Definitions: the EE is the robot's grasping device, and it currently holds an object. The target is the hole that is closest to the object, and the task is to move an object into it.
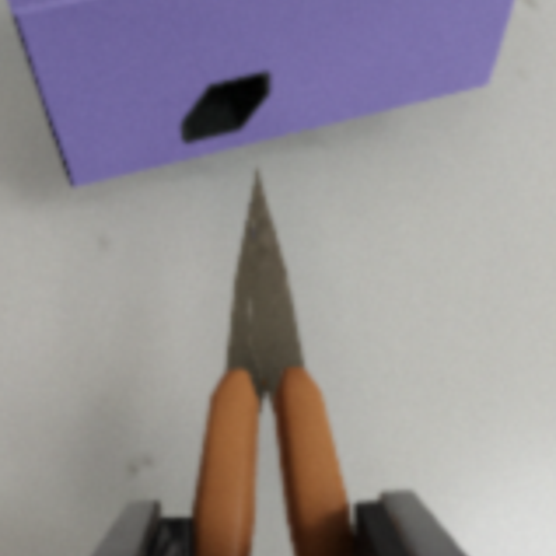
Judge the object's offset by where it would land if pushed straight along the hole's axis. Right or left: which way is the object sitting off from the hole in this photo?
right

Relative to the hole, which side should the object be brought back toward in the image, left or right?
Left

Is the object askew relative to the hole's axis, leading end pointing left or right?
Right

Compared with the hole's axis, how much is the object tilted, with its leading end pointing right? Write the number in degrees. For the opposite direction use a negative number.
17

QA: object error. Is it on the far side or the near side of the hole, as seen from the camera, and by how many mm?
Near side, 1.3 mm

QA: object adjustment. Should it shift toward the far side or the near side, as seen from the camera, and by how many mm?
Far side, 1.3 mm

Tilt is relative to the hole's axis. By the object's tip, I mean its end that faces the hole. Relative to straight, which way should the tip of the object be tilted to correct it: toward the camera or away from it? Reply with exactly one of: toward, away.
away
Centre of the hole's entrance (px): (225, 108)
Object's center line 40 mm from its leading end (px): (270, 486)
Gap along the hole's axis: 12.5 mm
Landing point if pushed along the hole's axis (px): (228, 97)
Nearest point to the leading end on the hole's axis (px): (252, 181)
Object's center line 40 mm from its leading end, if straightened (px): (361, 451)
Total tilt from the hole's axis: 18°
